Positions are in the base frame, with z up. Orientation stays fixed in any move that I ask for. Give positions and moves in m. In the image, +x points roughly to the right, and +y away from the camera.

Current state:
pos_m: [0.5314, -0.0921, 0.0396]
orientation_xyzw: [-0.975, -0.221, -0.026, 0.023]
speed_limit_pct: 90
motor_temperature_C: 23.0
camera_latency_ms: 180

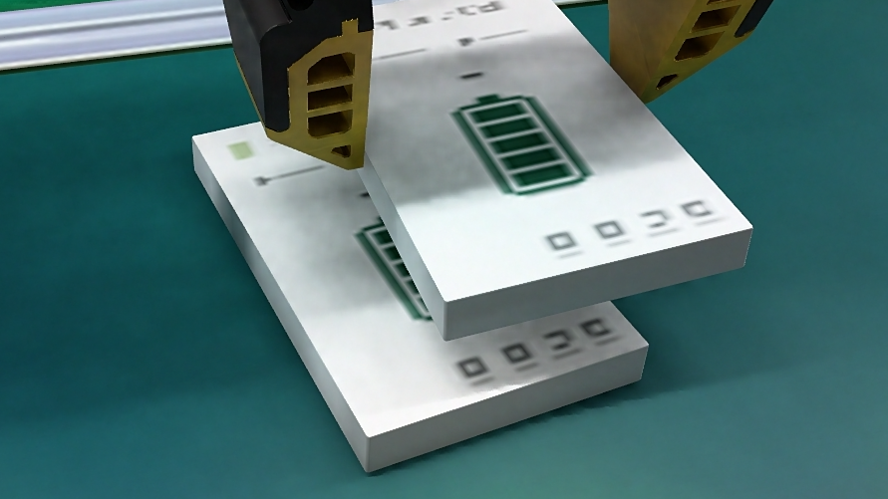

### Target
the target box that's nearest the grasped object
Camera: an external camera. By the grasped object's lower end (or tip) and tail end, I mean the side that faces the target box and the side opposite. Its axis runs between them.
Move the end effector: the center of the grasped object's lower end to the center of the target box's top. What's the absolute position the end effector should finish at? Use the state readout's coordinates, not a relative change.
[0.5073, -0.1078, 0.0200]

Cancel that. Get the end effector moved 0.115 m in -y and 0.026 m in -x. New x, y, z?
[0.5054, -0.2071, 0.0396]
